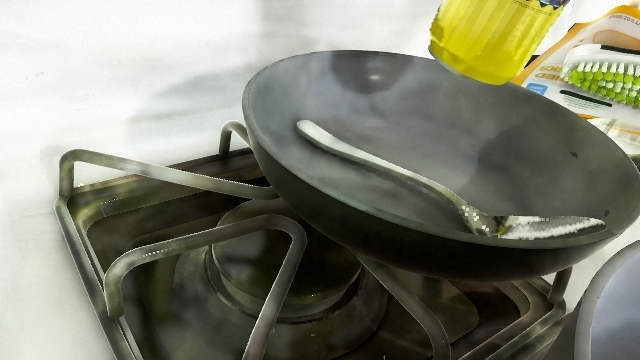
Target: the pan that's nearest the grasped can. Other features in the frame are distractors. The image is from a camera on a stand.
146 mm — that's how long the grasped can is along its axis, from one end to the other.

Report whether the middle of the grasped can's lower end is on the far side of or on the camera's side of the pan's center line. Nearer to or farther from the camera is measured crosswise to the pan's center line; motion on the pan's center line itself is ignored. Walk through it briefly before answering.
Lower end at [464, 64], pan at [436, 118]
Gap along the axis ≈ 21.7 mm
Pushed straight in, it lands at [453, 99]
Its miss has a component of 22.4 px away from the camera
Scale that way ≈ 0.67 px/mm
Offset = 22.4 / 0.67 = 33.4 mm
Answer: far side

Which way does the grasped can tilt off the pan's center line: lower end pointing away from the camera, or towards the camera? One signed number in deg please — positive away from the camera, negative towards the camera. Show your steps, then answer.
If it were straight, the grasped can would be seen about 74° from end-on
It's seen about 73° from end-on
Its rear end leans 74 - 73 = 1° towards the camera, so its lower end points away from the camera
Answer: 1

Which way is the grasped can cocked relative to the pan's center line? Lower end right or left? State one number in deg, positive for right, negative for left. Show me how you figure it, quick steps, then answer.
Lower end at [464, 64]
30 mm back along its center line: [494, 15]
If it were straight, that would be at [482, 10]
The difference has a component of 13.1 px right
At about 1.94 px/mm, that's 13.1 / 1.94 = 6.8 mm
Its rear end leans asin(6.8 / 30) = 13° that way, so its lower end points left
Answer: -13
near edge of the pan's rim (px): [401, 220]
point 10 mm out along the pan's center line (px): [441, 101]
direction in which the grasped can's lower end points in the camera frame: [-0.34, 0.73, 0.60]
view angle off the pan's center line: 67°
